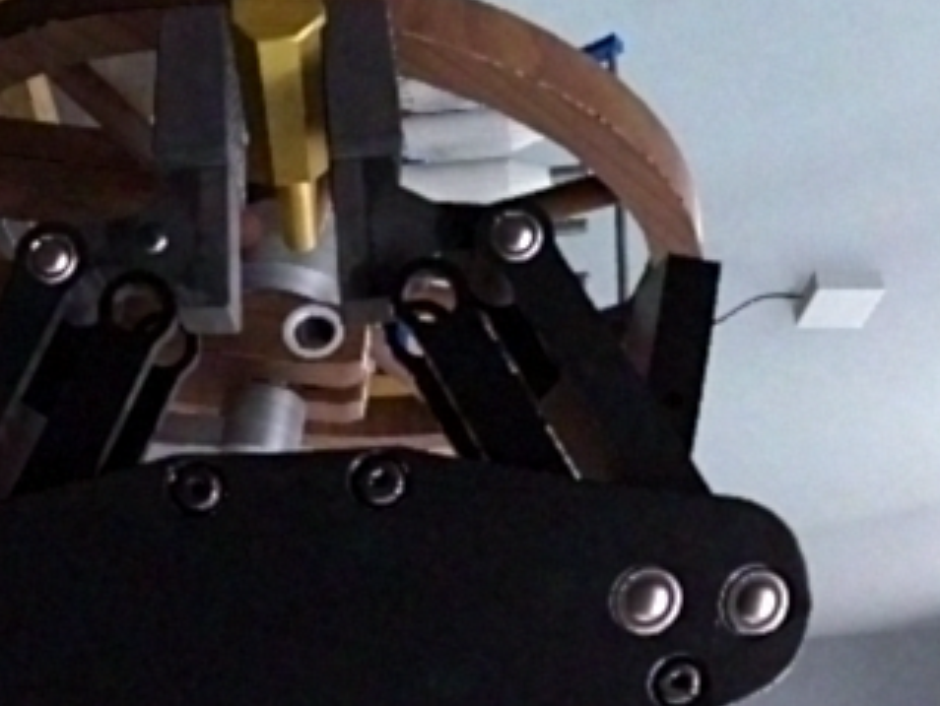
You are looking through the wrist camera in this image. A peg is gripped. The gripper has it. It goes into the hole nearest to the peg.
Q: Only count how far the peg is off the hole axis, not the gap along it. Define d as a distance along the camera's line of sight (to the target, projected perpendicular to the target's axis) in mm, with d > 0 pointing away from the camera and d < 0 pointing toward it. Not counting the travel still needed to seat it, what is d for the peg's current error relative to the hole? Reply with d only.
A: 2
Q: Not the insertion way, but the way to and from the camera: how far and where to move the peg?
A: 2 mm closer to the camera
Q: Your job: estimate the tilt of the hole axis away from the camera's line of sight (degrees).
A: 28.6°
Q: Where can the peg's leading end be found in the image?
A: (301, 239)
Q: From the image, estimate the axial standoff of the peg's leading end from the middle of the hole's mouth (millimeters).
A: 22 mm
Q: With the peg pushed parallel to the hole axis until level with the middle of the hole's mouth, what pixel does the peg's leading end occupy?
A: (310, 318)
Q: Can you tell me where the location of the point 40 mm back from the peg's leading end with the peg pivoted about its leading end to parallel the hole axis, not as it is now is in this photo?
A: (276, 40)
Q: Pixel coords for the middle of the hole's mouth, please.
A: (313, 331)
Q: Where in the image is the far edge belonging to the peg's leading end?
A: (299, 224)
